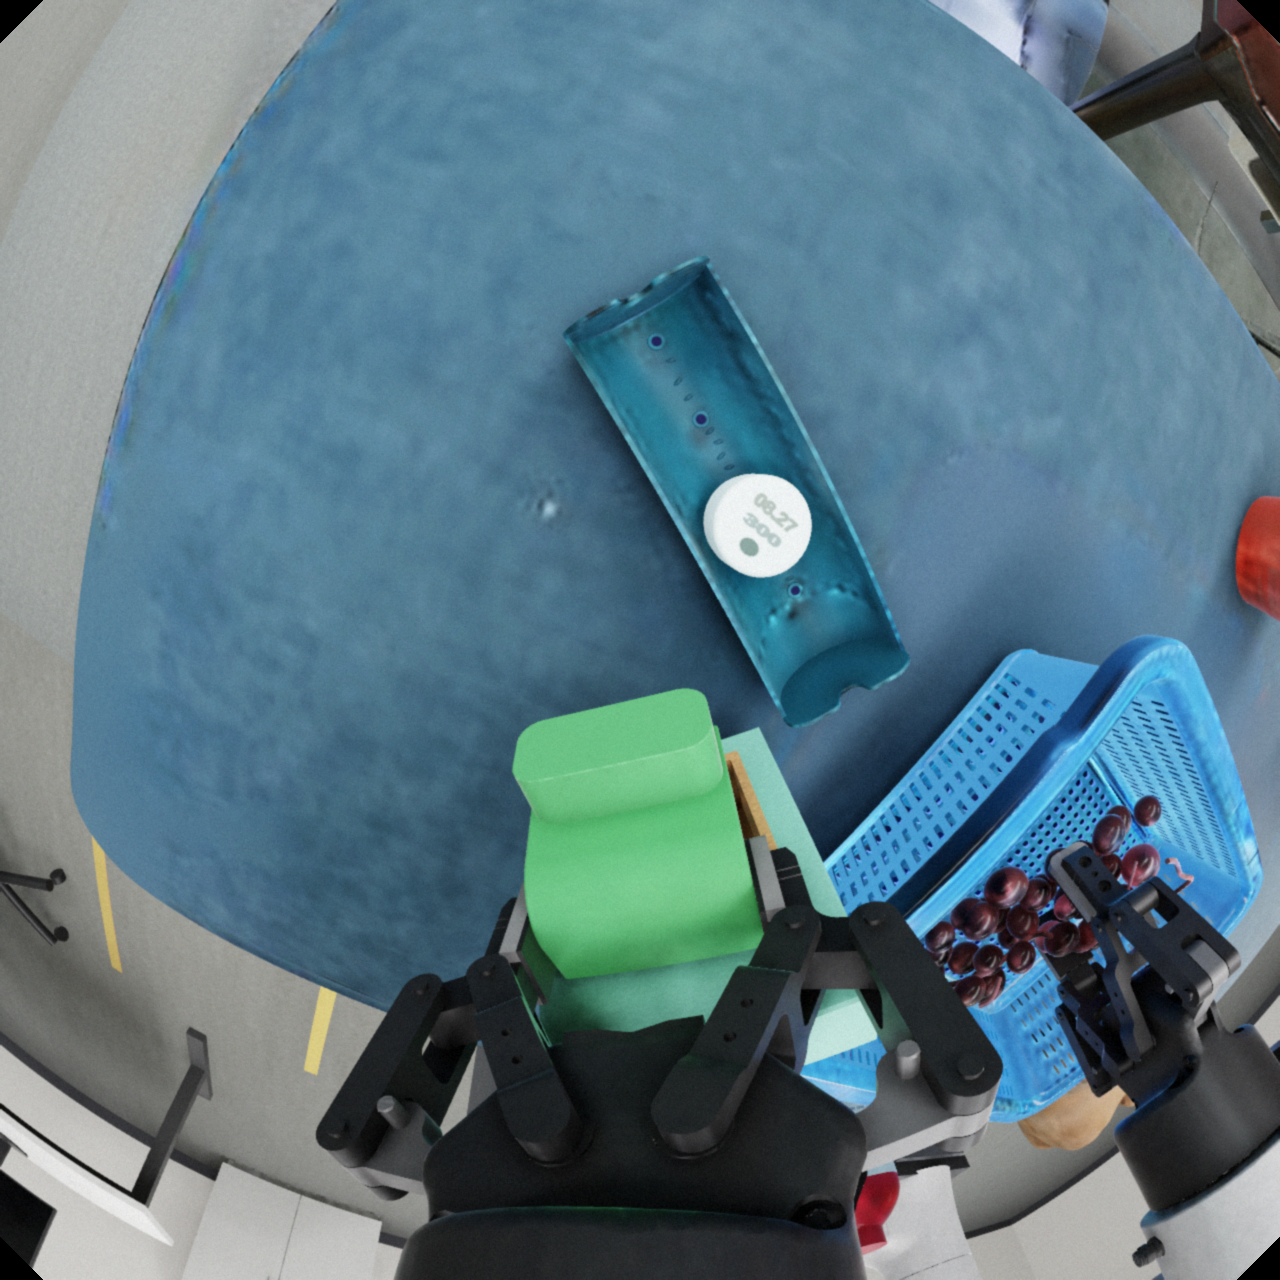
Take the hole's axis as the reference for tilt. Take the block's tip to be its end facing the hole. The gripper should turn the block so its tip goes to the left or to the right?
So the tip goes to the right.

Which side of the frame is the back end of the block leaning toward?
Right

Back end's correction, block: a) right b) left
b

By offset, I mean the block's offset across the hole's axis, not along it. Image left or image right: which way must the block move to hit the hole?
Image right

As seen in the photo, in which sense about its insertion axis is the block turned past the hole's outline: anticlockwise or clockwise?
clockwise

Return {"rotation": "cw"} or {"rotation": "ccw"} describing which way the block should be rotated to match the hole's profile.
{"rotation": "ccw"}

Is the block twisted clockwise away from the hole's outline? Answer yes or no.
Yes

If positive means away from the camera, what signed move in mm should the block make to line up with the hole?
+14 mm

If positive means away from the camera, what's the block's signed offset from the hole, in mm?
-14 mm

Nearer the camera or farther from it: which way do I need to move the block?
Farther from it.
